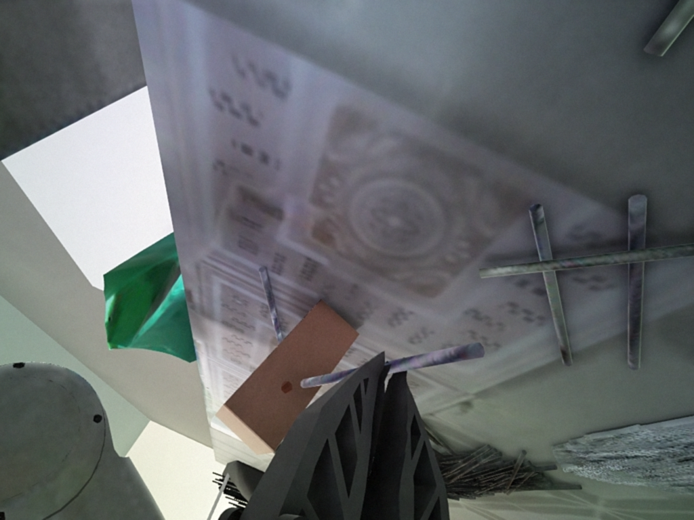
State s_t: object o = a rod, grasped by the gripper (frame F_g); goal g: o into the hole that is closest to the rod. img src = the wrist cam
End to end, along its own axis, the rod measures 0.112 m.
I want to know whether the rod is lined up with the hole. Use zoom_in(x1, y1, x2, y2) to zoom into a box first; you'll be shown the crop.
zoom_in(280, 320, 380, 420)
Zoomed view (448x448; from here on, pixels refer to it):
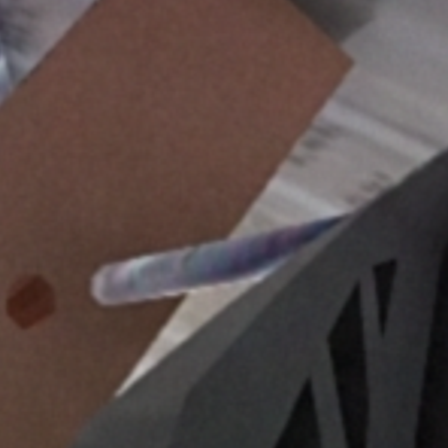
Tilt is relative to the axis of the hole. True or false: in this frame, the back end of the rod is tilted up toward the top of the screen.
False
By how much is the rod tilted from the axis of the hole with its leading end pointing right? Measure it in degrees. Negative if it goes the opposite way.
-10.6
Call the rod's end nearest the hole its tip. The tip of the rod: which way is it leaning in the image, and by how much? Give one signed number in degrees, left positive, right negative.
10.6°
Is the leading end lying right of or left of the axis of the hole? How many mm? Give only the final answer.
right, 4 mm
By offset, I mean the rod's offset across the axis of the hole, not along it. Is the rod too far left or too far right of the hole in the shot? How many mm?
Right, 4 mm
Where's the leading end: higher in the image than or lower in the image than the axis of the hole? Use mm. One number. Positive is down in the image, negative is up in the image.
2
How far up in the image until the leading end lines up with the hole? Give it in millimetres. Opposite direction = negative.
2
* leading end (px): (108, 285)
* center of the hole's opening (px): (30, 301)
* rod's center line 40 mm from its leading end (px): (290, 250)
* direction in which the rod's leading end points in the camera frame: [-0.57, 0.37, 0.73]
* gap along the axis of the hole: 21 mm
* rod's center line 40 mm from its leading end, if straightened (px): (228, 207)
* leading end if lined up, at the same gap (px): (77, 267)
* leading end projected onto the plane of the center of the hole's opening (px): (59, 317)
